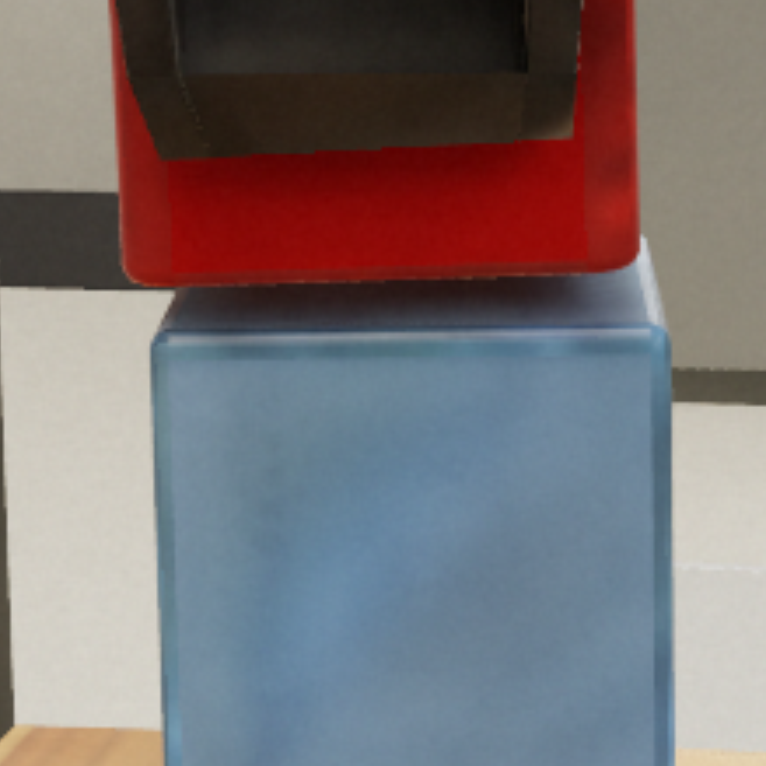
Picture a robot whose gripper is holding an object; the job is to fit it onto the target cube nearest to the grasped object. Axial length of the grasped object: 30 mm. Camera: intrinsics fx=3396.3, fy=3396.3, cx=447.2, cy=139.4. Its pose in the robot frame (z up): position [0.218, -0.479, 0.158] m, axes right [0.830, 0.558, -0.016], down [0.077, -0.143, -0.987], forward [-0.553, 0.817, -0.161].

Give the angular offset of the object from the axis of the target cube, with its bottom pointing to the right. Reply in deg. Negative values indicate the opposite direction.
1.0
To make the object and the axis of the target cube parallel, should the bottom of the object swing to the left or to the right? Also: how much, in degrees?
Left, 1.0 deg
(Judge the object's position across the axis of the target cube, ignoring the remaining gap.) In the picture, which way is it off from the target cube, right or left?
left
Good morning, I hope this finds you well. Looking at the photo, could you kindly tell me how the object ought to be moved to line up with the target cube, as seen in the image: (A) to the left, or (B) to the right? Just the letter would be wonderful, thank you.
B
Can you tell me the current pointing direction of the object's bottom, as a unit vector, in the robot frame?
[0.00, 0.03, -1.00]
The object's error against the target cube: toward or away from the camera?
Away
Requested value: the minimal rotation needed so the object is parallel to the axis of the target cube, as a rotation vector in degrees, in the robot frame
[-2, 0, 0]
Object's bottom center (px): (386, 227)
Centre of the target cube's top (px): (416, 277)
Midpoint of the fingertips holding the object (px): (380, 66)
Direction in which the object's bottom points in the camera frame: [0.03, 0.98, 0.19]
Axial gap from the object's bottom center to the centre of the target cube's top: 2.7 mm
